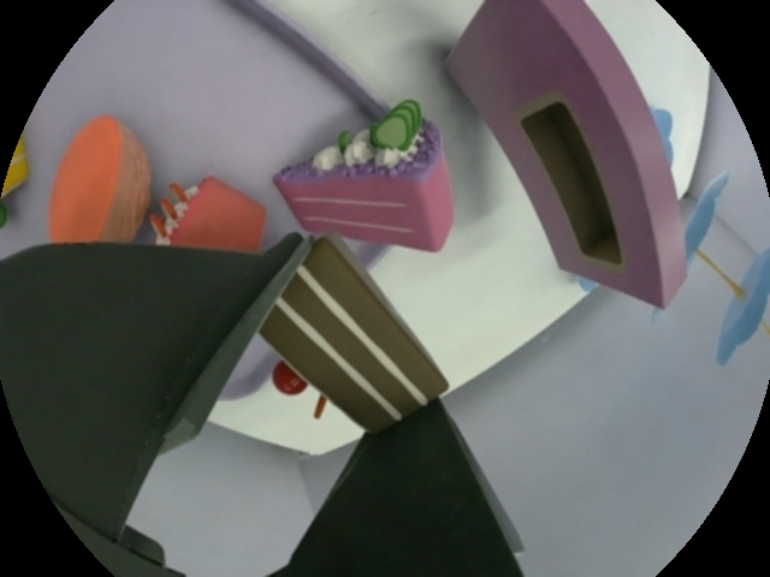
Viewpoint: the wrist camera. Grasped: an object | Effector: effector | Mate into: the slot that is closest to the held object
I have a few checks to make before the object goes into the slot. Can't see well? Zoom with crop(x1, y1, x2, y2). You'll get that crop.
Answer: crop(270, 10, 740, 480)
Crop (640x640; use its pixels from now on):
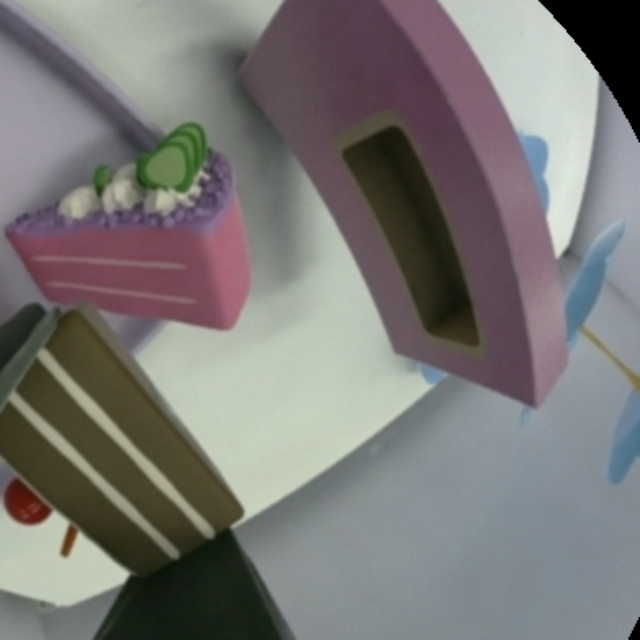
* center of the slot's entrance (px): (419, 244)
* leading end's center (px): (170, 407)
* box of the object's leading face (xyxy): [86, 294, 246, 512]
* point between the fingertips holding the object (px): (99, 444)
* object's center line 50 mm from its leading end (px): (19, 512)
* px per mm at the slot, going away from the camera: 2.0
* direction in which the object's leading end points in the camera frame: [0.81, -0.59, -0.07]
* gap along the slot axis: 84.7 mm
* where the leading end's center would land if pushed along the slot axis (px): (415, 233)
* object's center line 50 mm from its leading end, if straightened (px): (18, 508)

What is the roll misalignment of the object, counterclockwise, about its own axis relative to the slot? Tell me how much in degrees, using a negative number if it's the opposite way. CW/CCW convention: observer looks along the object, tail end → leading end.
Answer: -3

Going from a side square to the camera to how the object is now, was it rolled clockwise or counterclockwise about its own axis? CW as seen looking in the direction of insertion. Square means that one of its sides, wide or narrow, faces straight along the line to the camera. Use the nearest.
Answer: clockwise

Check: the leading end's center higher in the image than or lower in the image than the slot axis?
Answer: higher

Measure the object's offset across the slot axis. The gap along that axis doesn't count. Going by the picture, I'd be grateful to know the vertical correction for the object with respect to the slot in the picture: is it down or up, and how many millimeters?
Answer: Down, 3.2 mm

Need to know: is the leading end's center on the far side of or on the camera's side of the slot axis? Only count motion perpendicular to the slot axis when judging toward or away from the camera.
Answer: camera's side

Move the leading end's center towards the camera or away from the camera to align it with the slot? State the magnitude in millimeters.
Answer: away, 1.6 mm

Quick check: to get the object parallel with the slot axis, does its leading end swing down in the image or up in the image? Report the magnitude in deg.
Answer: down, 1 deg

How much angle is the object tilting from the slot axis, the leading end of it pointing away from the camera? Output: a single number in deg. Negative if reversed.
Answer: +1
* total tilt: 2 deg
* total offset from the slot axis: 3.6 mm
